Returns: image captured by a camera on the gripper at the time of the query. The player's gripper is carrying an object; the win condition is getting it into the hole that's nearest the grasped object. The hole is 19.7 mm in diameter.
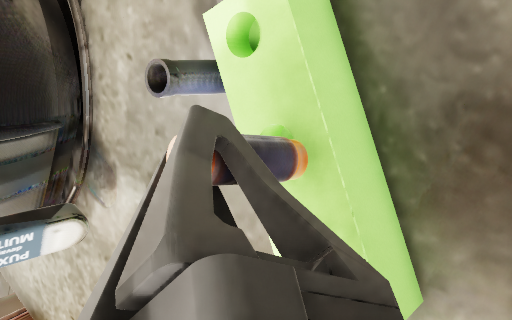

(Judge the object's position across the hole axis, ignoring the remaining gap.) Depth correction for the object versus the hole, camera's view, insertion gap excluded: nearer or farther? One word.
farther
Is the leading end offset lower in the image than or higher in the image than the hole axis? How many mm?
Lower, 6.8 mm
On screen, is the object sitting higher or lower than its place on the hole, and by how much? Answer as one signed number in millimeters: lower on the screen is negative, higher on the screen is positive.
-6.8 mm
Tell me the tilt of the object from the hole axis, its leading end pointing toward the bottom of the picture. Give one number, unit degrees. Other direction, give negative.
9
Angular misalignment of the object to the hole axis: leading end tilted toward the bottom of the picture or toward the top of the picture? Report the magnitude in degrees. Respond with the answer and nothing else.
Down, 9 degrees
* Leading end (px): [292, 159]
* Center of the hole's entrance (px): [276, 146]
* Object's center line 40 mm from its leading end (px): [221, 159]
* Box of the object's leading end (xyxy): [276, 139, 308, 179]
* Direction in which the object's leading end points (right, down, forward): [0.66, 0.00, 0.75]
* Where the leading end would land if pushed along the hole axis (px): [303, 156]
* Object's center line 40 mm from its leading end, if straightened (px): [226, 176]
